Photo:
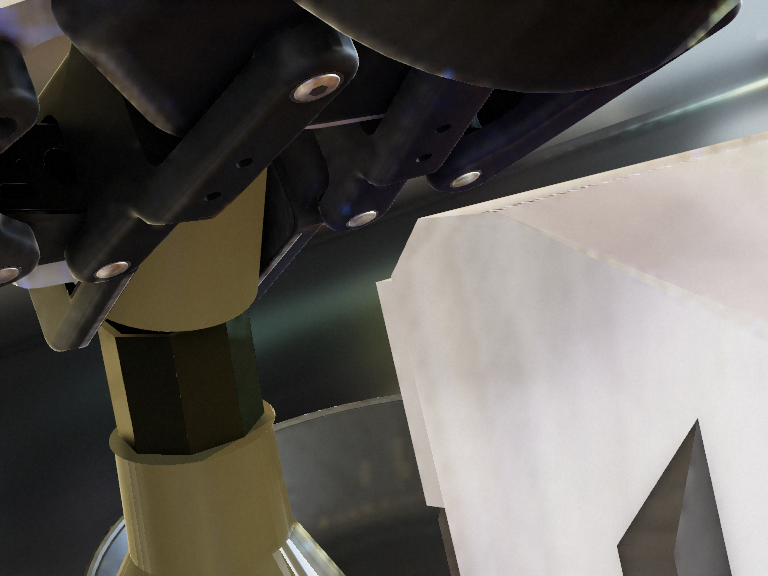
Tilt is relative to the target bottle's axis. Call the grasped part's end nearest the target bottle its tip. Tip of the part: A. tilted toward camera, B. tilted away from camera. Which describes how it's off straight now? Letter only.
B
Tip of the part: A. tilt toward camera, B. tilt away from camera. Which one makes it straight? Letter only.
A
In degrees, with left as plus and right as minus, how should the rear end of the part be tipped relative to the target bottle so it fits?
+10°
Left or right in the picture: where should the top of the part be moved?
Left
